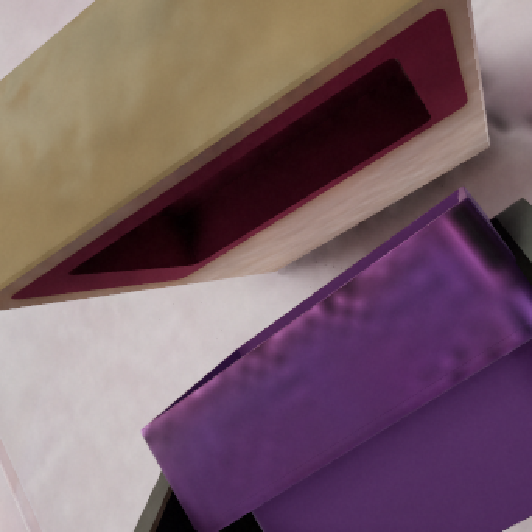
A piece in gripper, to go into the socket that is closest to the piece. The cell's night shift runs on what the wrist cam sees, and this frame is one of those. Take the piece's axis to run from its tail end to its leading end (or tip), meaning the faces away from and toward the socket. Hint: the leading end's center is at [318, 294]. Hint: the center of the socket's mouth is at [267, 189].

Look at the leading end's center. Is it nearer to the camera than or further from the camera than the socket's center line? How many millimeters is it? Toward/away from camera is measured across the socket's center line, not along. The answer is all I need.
3.4 mm further

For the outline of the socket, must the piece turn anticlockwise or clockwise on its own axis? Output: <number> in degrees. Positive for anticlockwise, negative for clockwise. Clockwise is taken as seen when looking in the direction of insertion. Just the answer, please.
-1

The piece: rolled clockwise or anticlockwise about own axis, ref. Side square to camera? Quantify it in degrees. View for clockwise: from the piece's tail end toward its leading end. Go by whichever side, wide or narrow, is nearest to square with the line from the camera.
25° anticlockwise

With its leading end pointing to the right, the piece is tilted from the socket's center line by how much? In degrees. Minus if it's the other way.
-10

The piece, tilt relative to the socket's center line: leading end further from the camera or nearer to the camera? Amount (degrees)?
8° nearer

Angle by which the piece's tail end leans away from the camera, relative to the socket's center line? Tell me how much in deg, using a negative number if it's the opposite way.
+8

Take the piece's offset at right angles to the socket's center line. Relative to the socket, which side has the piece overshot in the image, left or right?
Right

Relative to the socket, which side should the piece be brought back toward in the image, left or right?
Left

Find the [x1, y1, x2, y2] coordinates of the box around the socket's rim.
[63, 54, 432, 276]

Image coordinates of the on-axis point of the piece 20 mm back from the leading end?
[386, 393]

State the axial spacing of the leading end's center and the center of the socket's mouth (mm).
21.0

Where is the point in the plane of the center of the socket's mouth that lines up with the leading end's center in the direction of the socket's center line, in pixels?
[273, 193]
